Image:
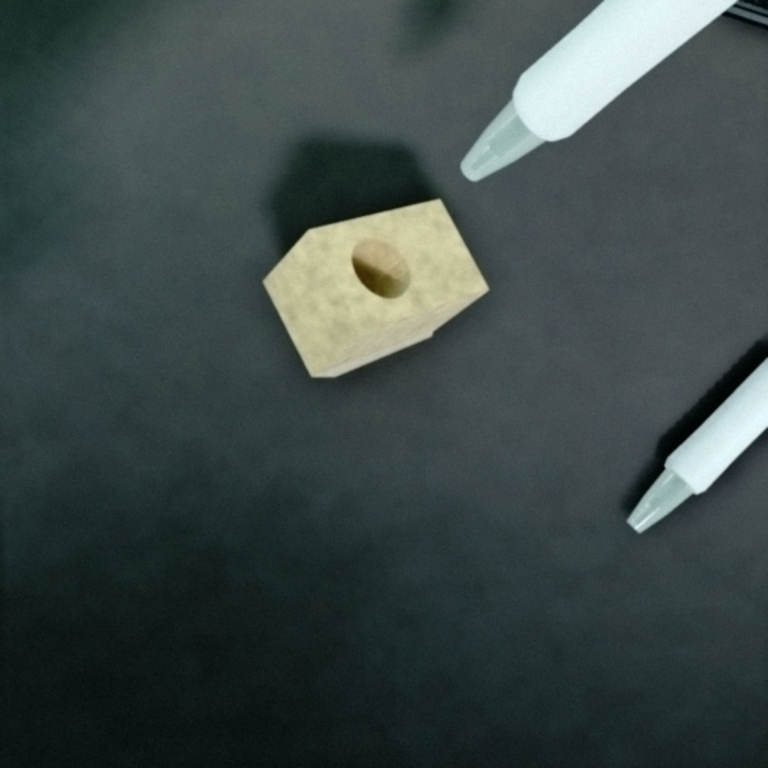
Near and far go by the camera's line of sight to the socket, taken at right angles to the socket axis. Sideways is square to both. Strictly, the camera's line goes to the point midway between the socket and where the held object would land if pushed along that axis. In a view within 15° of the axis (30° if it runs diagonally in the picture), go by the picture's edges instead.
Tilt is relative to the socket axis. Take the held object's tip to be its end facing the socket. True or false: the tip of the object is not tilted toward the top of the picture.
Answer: False
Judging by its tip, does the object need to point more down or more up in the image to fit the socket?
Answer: down
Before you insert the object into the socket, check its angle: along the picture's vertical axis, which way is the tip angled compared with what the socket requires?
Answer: Up
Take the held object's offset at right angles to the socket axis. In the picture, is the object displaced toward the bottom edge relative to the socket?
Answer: No
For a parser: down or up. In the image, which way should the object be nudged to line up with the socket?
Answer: down
